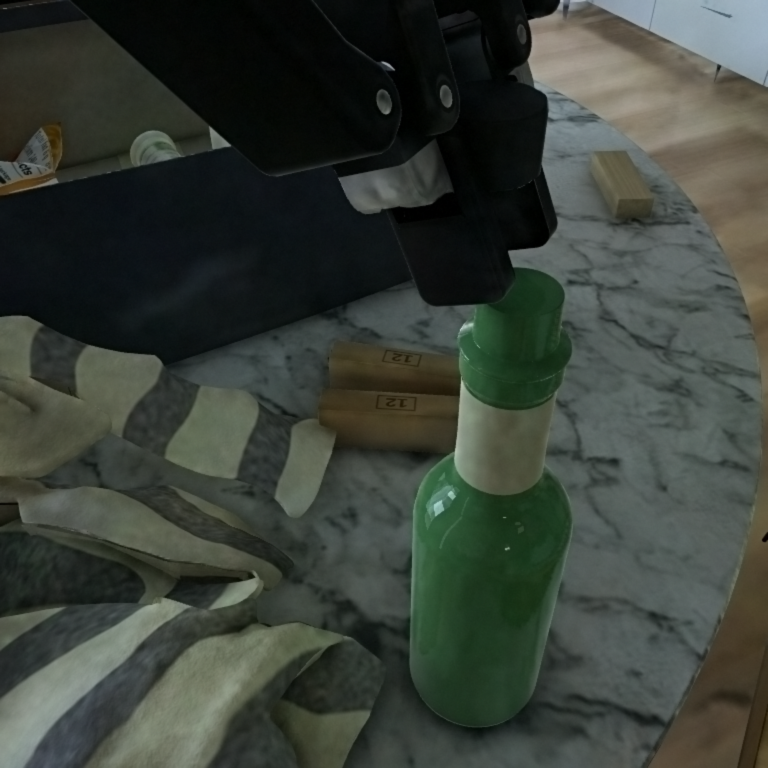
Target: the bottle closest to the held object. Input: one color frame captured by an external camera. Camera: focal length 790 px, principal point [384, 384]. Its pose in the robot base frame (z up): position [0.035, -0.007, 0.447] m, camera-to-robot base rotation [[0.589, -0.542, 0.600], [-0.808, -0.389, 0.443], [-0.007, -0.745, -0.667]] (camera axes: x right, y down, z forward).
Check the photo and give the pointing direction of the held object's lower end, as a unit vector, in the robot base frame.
[0.01, -0.01, -1.00]
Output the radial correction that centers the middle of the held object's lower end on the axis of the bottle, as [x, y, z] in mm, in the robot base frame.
[2.8, -10.3, 0.0]
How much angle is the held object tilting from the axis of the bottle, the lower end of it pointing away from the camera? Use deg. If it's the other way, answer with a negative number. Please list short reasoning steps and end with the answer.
If it were straight, the held object would be seen about 64° from end-on
It's seen about 64° from end-on
Its upper end leans 64 - 64 = 0°
=> 0
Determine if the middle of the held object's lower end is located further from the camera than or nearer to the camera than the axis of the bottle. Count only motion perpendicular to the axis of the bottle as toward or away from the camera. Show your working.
Lower end at [487, 167], bottle at [521, 290]
Gap along the axis ≈ 29.1 mm
Pushed straight on, it lands at [477, 281]
Its miss has a component of 5.0 px further from the camera
Scale that way ≈ 2.43 px/mm
Offset = 5.0 / 2.43 = 2.1 mm
=> Further
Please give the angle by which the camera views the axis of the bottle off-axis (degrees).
55 degrees
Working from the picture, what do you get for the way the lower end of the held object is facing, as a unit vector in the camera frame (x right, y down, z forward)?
[0.02, 0.74, 0.67]
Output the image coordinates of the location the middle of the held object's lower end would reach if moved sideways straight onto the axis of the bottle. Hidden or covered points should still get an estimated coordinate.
[536, 175]
